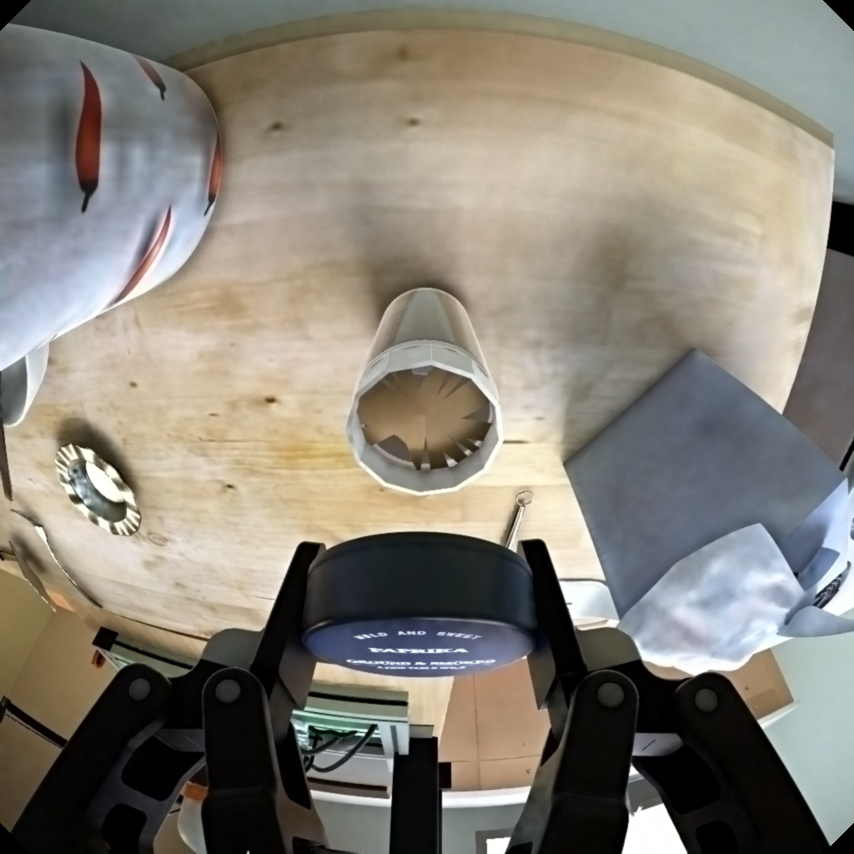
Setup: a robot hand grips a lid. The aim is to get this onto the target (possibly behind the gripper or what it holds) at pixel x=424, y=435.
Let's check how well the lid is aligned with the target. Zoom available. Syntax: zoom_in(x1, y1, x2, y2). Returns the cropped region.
zoom_in(220, 250, 660, 690)
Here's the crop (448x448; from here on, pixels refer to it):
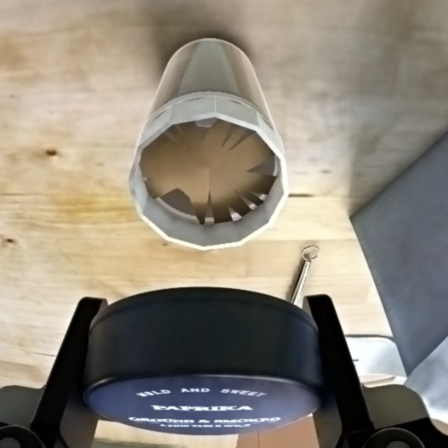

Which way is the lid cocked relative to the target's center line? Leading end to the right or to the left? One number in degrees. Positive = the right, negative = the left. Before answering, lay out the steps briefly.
Leading end at (203, 346)
10 mm back along its center line: (203, 386)
If it were straight, that would be at (202, 383)
The difference has a component of 0.7 px to the right
At about 4.7 px/mm, that's 0.7 / 4.7 = 0.1 mm
Its back end leans asin(0.1 / 10) = 1° that way, so its leading end points to the left
So: -1

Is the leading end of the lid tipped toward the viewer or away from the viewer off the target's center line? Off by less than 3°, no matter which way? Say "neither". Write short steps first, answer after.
If it were straight, the lid would be seen about 55° from end-on
It's seen about 66° from end-on
Its back end leans 66 - 55 = 11° away from the viewer, so its leading end points toward the viewer
So: Toward

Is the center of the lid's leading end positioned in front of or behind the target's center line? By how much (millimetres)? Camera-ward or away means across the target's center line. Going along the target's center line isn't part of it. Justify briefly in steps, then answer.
Leading end at (203, 346), target at (208, 188)
Gap along the axis ≈ 41.4 mm
Pushed straight on, it lands at (206, 233)
Its miss has a component of 45.0 px away from the viewer
Scale that way ≈ 2.79 px/mm
Offset = 45.0 / 2.79 = 16.1 mm
So: 16.1 mm behind
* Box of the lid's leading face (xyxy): [90, 286, 318, 382]
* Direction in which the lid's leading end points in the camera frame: [0.00, -0.68, 0.74]
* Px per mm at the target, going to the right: 3.6
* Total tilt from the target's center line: 11°
